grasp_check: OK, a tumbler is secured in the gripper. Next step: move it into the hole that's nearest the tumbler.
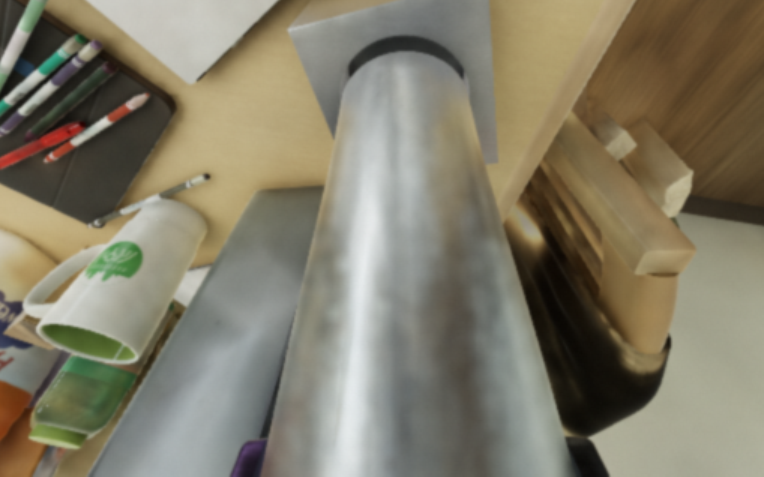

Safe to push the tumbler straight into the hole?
Not yet. Swing the tumbler's back end 3° to the left and 5° toward the viewer, pivoting on its leading end. Then guide it straight in.
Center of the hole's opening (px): (403, 100)
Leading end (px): (403, 108)
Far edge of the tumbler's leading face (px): (400, 153)
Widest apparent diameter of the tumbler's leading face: 125 px
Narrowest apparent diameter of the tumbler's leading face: 103 px
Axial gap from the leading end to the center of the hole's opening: 10 mm
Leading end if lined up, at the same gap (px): (402, 109)
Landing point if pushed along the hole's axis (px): (404, 100)
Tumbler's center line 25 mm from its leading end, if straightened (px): (402, 132)
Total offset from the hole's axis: 1 mm
